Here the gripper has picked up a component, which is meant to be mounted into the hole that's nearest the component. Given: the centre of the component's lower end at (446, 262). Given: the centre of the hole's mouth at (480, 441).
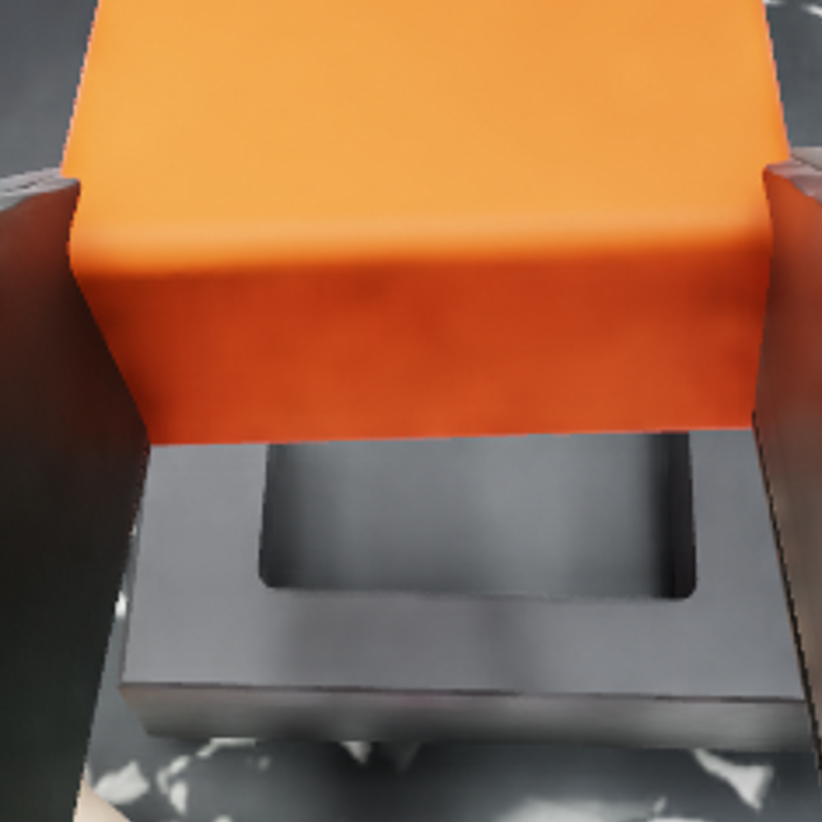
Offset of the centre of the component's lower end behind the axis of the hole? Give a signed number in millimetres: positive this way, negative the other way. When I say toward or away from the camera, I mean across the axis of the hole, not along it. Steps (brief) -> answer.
Lower end at (446, 262), hole at (480, 441)
Gap along the axis ≈ 57.0 mm
Pushed straight in, it lands at (425, 505)
Its miss has a component of 70.9 px toward the viewer
Scale that way ≈ 9.08 px/mm
Offset = 70.9 / 9.08 = 7.8 mm
Answer: -7.8

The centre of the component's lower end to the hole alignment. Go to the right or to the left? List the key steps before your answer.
Lower end at (446, 262), hole at (480, 441)
Gap along the axis ≈ 57.0 mm
Pushed straight in, it lands at (425, 505)
Its miss has a component of 46.8 px to the left
Scale that way ≈ 9.47 px/mm
Offset = 46.8 / 9.47 = 4.9 mm
Answer: right

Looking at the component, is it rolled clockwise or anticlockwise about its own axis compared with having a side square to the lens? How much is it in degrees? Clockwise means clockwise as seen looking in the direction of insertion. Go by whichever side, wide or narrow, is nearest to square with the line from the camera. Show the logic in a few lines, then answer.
Across its lower end, its midline runs from (149, 272) to (747, 252)
Square to the camera, that would run from (147, 296) to (742, 229)
So it's rolled about 6° clockwise
Answer: clockwise, 6°

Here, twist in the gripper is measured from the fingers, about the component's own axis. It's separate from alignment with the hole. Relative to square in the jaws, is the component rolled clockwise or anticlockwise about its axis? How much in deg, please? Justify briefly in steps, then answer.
Across its lower end, its midline runs from (149, 272) to (747, 252)
Square in the fingers, that would run from (149, 273) to (747, 251)
So it's rolled about 0°
Answer: 0°

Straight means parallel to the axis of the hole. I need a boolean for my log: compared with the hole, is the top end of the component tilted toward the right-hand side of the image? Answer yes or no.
no

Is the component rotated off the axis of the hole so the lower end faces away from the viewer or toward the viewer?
toward
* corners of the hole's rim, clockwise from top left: (279, 294), (682, 309), (698, 600), (255, 588)
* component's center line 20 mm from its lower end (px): (424, 68)
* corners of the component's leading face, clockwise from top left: (175, 117), (725, 96), (773, 438), (118, 457)
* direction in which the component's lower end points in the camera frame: [0.05, 0.65, 0.76]
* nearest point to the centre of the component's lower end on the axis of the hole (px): (524, 179)
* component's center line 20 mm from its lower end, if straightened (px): (458, 119)
